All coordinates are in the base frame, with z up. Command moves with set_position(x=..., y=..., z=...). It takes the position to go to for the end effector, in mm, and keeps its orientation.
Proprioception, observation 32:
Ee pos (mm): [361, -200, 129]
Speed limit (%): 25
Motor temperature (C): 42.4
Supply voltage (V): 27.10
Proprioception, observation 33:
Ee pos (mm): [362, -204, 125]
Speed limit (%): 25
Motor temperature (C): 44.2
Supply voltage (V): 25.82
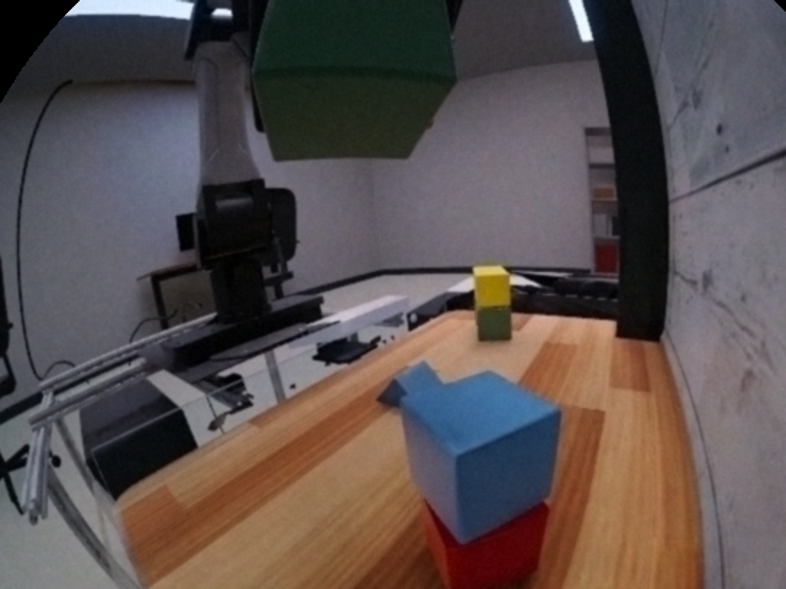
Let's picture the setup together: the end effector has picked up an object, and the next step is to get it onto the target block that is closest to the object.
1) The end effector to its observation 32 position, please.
set_position(x=361, y=-200, z=129)
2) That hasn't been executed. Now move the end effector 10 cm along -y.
set_position(x=362, y=-304, z=125)
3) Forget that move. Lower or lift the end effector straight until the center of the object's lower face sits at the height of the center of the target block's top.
set_position(x=362, y=-204, z=65)
